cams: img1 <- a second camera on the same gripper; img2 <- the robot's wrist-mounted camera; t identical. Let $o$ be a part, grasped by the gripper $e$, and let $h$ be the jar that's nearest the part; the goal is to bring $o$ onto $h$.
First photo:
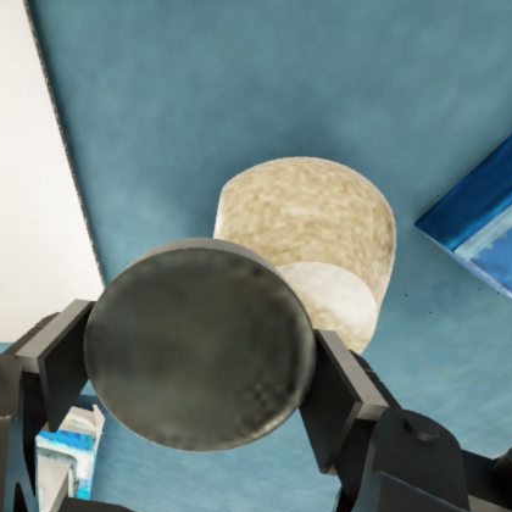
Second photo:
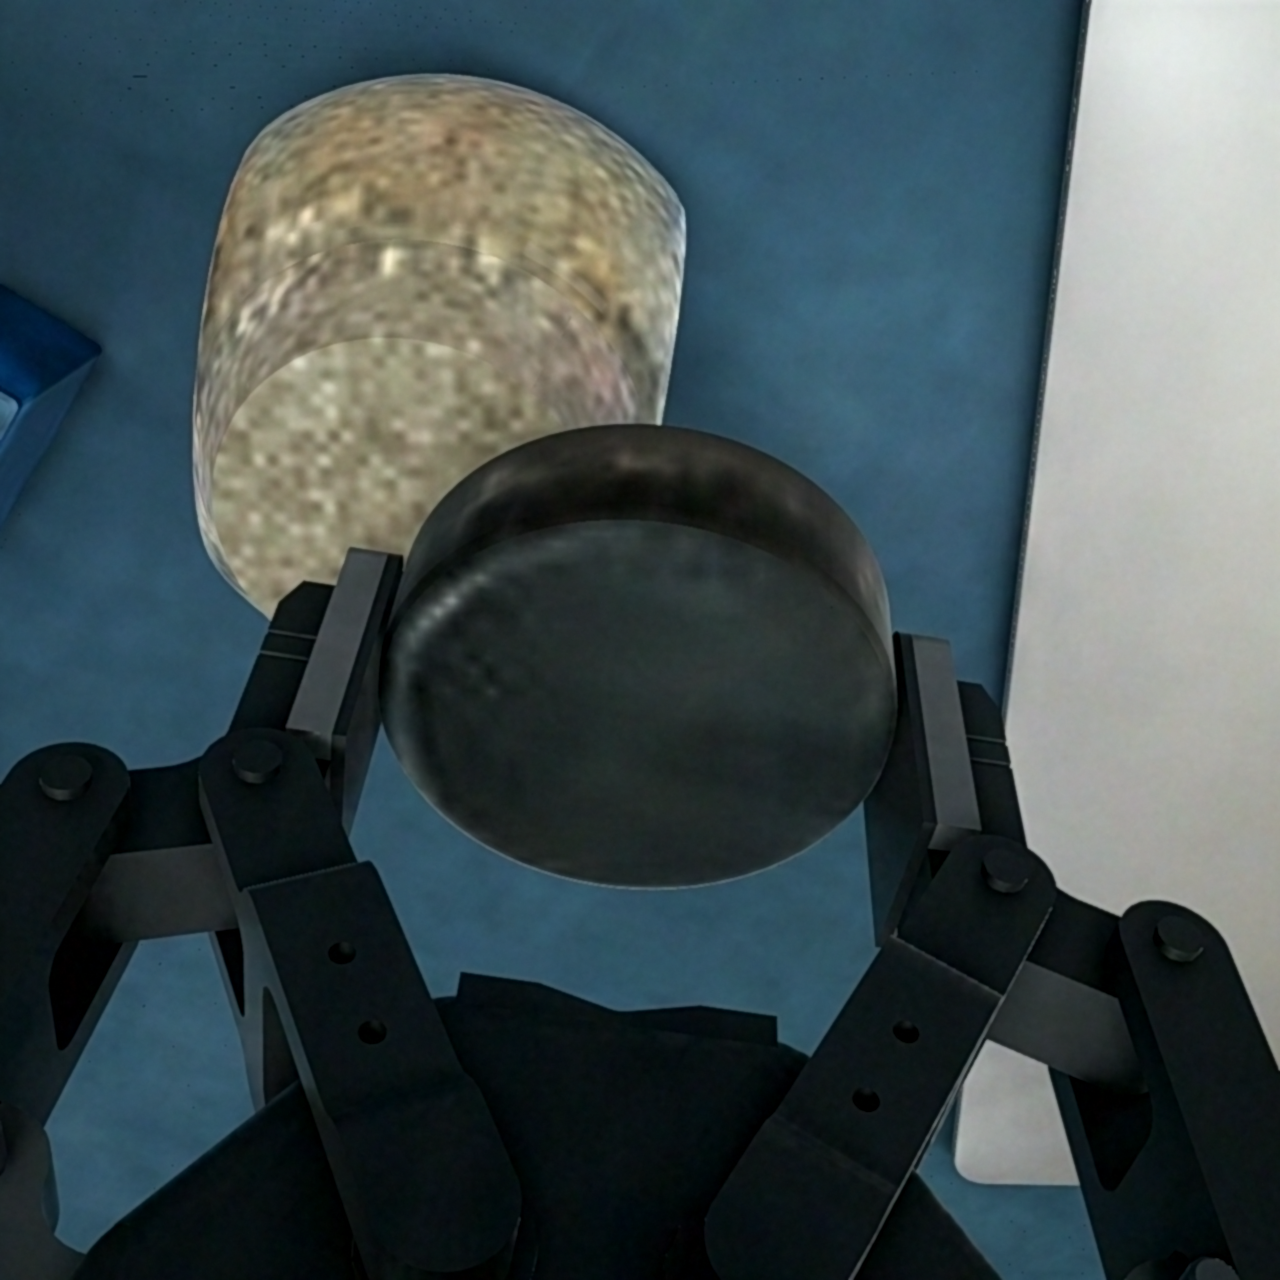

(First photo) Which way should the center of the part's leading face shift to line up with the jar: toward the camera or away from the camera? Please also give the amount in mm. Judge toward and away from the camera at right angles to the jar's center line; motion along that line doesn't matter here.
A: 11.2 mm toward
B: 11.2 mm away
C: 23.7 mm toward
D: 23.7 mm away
B

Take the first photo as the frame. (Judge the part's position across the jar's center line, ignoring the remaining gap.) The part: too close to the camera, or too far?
Too close

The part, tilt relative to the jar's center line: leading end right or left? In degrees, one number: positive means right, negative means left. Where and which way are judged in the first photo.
-3.7

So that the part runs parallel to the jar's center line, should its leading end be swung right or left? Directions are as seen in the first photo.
right

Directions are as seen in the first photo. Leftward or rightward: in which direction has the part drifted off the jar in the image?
Leftward

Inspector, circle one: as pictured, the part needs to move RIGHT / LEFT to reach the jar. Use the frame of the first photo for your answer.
Right

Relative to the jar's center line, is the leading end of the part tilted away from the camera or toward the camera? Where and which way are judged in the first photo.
away

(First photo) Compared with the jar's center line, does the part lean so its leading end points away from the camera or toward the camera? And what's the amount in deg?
9.5 degrees away
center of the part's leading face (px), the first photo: (198, 340)
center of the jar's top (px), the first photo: (294, 331)
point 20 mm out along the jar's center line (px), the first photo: (304, 366)
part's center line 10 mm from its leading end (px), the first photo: (196, 354)
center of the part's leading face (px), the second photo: (643, 627)
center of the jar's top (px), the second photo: (404, 520)
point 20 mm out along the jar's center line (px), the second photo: (381, 589)
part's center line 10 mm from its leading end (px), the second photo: (638, 677)
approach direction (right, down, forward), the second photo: [0.02, -0.52, 0.85]
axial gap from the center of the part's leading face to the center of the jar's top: 16.5 mm
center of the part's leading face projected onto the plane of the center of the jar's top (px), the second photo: (645, 568)
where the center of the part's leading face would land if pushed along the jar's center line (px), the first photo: (201, 314)
